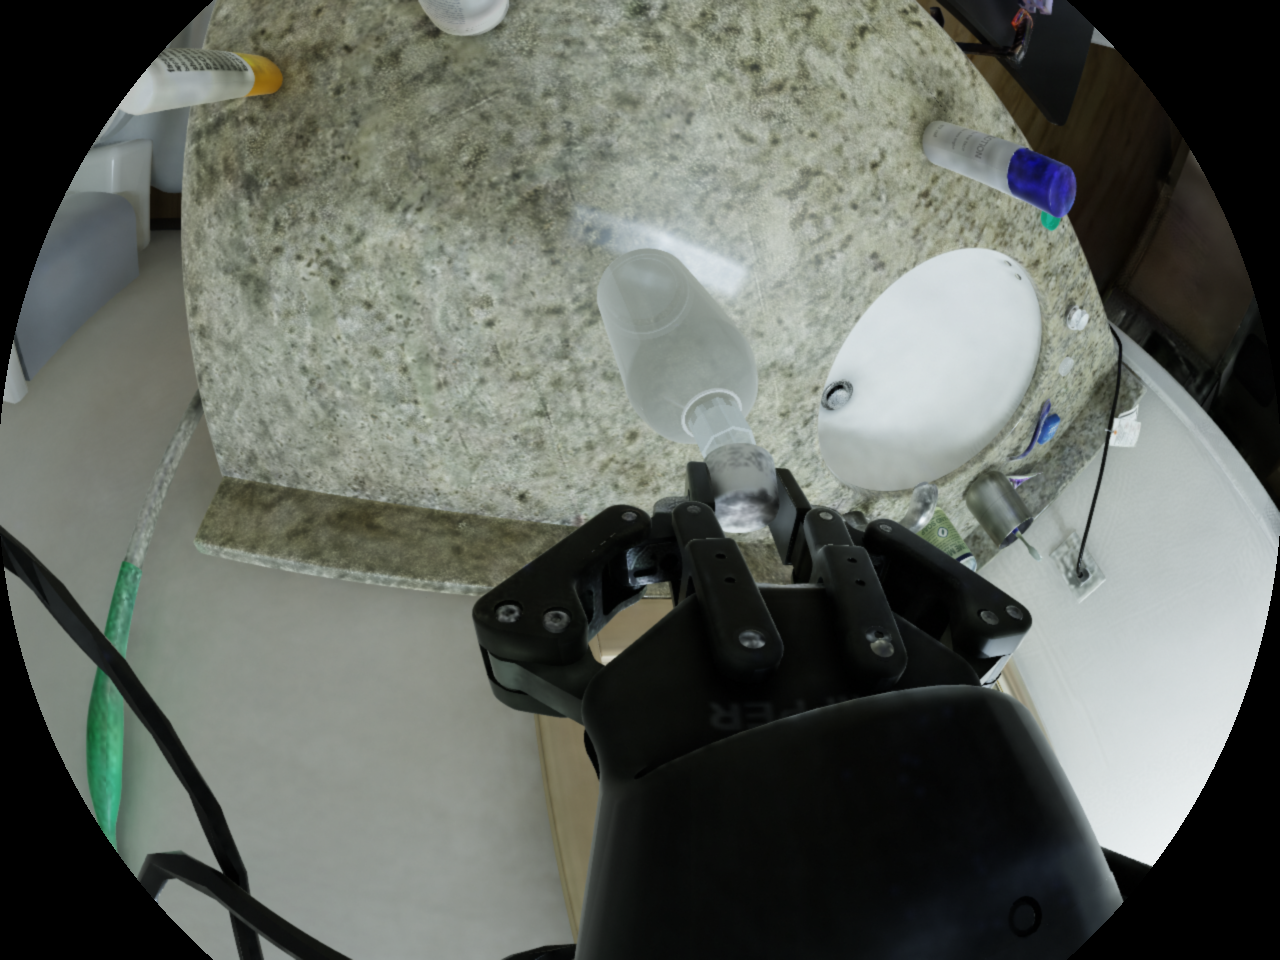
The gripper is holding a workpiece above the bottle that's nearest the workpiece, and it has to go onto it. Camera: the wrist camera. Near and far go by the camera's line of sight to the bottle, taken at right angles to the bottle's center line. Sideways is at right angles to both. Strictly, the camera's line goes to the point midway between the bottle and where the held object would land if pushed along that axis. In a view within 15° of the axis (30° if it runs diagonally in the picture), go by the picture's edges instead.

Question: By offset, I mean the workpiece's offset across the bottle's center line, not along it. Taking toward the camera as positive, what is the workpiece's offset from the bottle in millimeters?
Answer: -3 mm
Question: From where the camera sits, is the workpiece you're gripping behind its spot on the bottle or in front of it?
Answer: Behind
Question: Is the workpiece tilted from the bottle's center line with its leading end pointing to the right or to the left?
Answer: Right
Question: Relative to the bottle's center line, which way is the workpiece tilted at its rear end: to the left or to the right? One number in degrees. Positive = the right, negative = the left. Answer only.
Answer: -17
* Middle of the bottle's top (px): (729, 448)
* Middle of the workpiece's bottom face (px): (738, 467)
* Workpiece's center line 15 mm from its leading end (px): (740, 499)
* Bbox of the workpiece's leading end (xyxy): [701, 443, 774, 488]
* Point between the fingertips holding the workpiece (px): (736, 485)
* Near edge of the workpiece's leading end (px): (726, 444)
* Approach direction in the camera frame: [-0.20, -0.71, 0.67]
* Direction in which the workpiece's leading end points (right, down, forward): [0.07, -0.80, 0.60]
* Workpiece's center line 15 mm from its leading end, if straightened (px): (751, 495)
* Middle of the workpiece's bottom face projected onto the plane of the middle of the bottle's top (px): (730, 453)
